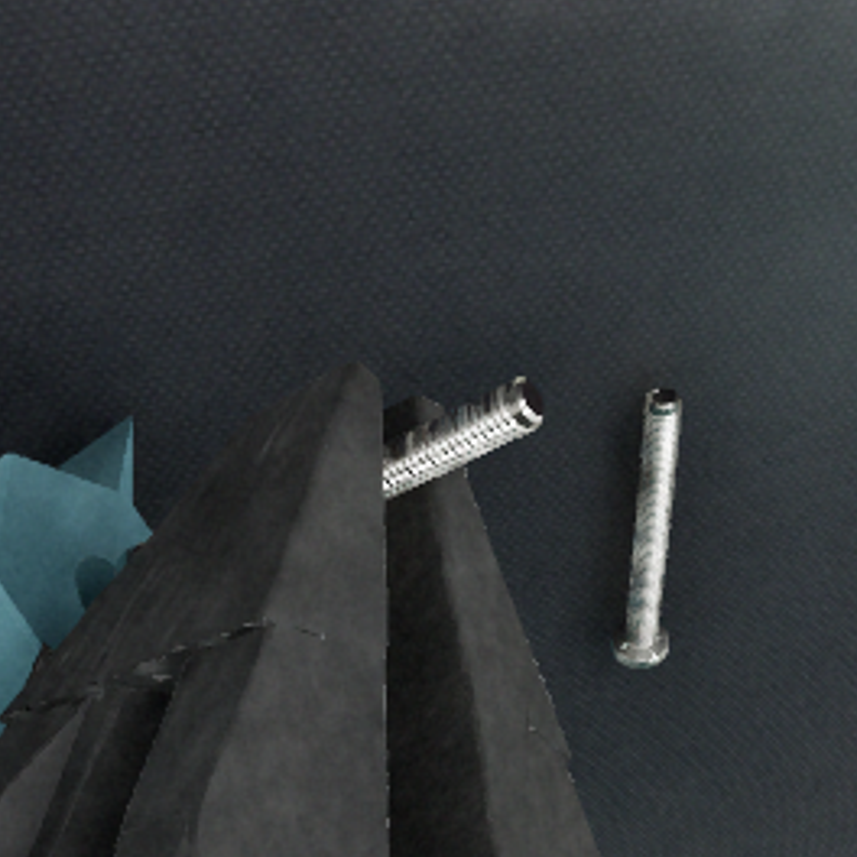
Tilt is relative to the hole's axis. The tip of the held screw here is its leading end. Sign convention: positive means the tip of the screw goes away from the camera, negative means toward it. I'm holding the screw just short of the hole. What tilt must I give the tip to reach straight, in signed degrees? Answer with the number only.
-16

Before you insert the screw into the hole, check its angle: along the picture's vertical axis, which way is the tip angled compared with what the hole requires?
Up

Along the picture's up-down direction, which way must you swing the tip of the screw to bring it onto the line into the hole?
Downward

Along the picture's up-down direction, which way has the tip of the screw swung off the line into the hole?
Upward
